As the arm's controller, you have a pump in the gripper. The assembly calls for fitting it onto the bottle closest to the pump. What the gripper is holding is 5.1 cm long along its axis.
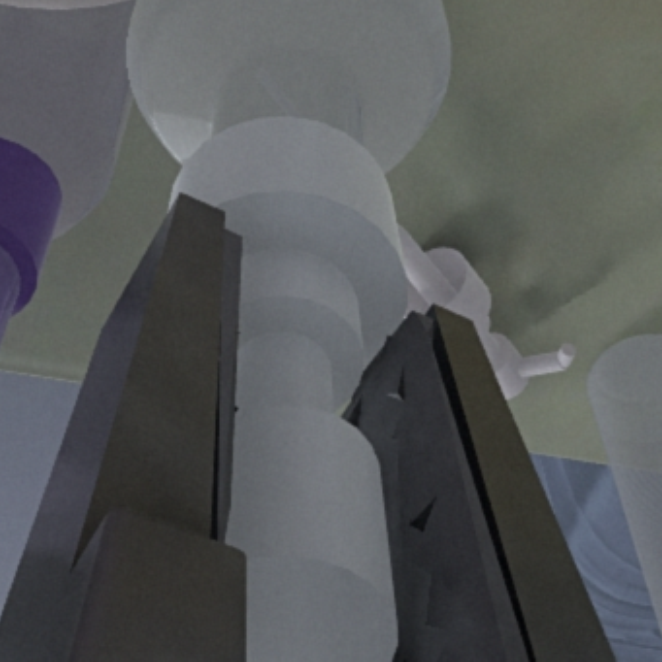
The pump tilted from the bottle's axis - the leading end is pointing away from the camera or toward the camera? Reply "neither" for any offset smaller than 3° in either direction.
away
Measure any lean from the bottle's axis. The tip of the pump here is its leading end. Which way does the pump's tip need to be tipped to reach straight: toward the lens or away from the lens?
Toward the lens, by 6°.
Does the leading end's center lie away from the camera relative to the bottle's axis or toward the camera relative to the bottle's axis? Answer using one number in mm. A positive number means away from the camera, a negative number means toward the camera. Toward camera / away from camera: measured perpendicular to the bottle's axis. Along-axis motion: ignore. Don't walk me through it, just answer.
0
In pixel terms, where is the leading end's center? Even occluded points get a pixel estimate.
(281, 213)
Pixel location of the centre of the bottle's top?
(288, 117)
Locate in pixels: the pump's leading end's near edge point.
(284, 114)
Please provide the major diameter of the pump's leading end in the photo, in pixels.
223 px
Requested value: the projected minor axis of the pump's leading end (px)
186 px
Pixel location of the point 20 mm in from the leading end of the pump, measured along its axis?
(275, 335)
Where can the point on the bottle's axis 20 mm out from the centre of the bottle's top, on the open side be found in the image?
(286, 220)
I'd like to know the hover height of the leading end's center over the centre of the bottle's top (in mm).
19 mm
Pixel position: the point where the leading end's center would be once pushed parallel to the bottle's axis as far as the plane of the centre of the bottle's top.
(284, 114)
